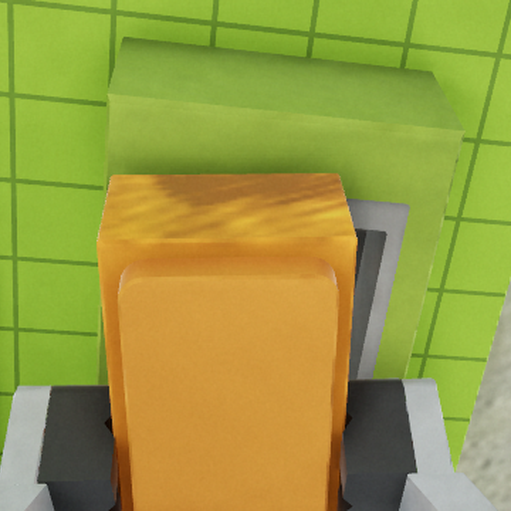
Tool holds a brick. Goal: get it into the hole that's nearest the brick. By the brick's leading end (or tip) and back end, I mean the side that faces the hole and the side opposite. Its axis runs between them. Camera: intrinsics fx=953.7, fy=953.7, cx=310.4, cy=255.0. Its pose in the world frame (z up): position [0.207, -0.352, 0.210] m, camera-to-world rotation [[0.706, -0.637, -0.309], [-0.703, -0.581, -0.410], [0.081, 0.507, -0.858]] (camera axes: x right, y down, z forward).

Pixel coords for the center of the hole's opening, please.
[248, 395]
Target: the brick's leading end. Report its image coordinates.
[228, 360]
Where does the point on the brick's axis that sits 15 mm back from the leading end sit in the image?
[230, 422]
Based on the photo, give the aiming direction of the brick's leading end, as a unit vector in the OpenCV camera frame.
[-0.09, -0.49, 0.86]
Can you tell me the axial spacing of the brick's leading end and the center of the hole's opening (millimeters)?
9
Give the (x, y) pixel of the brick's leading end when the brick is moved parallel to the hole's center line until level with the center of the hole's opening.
[228, 327]
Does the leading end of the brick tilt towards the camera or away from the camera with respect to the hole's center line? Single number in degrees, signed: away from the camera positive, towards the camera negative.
1
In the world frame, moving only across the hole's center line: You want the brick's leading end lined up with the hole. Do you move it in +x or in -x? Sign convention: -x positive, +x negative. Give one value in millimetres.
8
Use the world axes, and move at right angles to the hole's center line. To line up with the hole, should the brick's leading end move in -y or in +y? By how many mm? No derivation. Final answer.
12 mm -y
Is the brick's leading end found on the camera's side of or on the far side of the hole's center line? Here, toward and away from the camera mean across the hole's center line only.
camera's side
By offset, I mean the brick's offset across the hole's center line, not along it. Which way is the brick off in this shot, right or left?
It's off to the left.
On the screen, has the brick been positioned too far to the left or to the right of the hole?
It has been positioned too far to the left.
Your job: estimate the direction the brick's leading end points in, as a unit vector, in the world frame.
[-0.02, 0.00, -1.00]
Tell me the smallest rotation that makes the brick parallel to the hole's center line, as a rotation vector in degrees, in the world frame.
[0, -1, 0]
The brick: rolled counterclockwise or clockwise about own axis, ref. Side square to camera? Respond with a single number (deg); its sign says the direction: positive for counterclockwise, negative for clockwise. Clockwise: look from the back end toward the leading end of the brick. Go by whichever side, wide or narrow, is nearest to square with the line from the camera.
-1
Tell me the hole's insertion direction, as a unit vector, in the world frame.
[0.00, 0.00, -1.00]
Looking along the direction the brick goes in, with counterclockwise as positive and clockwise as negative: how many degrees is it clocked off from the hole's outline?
6°
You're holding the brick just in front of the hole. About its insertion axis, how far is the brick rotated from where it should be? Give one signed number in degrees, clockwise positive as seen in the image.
-6°
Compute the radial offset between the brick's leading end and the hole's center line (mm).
15
